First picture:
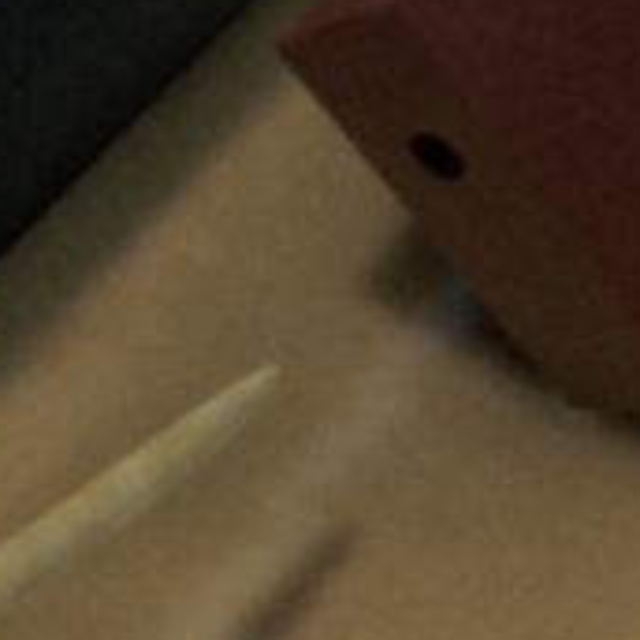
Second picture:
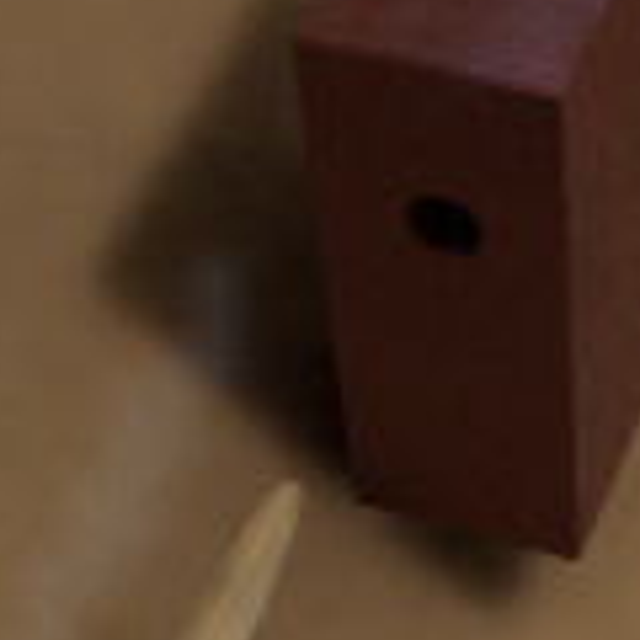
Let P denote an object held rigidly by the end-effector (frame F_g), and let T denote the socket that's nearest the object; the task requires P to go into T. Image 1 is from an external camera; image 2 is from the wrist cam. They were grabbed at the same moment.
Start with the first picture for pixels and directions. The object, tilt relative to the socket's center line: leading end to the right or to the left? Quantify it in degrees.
Right, 11°
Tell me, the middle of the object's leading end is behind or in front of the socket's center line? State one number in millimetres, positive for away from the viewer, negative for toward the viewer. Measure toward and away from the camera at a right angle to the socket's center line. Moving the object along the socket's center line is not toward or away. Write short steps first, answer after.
The first picture: leading end at (279, 371), socket at (436, 156)
The second picture: leading end at (291, 487), socket at (444, 225)
Let g be the gap along the axis, d the offset away from the first picture's camera, and s the offset to the right in the first picture
s ≈ 1.3 mm
In the first picture it looks 30.0 mm out along the axis: 0.86 g + 0.51 d = 30.0
In the second picture it looks -1.8 mm across the axis (right is positive): -0.69 d + 0.73 s = -1.8
Solving: g = 32.5 mm, d = 4.0 mm
So: 4.0
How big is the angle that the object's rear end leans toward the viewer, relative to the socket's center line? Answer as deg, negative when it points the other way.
12
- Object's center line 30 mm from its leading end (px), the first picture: (74, 527)
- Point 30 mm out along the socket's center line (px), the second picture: (328, 456)
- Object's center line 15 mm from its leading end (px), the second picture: (241, 587)
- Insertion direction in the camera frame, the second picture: [0.40, -0.78, 0.48]
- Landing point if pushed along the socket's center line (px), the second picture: (417, 239)
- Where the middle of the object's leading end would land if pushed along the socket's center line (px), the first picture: (435, 176)
